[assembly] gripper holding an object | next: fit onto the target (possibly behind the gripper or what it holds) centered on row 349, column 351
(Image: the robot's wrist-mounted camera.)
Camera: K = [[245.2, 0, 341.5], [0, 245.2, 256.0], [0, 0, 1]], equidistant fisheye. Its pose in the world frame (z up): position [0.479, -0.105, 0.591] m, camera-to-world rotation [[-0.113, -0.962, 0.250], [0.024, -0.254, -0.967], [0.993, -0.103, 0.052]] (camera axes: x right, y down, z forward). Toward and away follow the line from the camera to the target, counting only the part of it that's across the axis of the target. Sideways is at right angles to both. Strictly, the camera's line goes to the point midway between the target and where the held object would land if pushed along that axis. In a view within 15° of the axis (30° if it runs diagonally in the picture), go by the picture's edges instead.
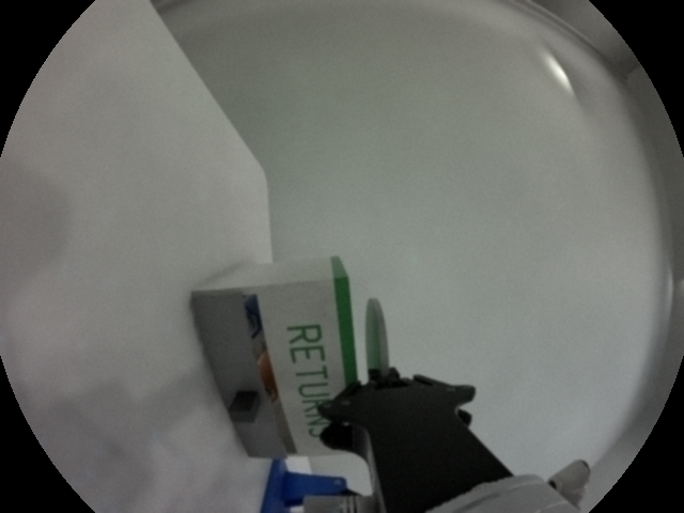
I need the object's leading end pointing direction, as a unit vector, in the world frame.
[0.07, -0.01, -1.00]
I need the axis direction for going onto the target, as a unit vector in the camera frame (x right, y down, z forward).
[-0.99, 0.10, -0.05]
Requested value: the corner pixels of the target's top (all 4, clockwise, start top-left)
(338,255), (348,276), (364,452), (351,382)
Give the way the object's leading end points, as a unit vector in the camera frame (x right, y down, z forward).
[-1.00, 0.04, -0.02]
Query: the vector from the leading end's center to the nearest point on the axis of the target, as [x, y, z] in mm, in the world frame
[4.6, -15.5, 0.0]
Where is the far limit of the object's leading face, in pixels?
(366,353)
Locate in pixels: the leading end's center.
(371,353)
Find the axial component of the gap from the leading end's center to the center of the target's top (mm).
18 mm
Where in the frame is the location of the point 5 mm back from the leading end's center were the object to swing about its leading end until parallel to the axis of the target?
(376,352)
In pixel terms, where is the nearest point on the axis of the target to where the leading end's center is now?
(368,347)
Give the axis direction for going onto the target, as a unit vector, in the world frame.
[0.00, 0.00, -1.00]
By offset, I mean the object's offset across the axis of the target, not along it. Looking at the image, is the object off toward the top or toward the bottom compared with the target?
It's off toward the bottom of the image.
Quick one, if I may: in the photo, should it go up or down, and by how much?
Up, 7 mm
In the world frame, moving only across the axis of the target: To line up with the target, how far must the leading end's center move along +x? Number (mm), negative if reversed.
+5
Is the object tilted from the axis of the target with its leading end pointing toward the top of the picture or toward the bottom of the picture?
up
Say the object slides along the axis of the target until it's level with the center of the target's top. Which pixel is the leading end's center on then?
(352,356)
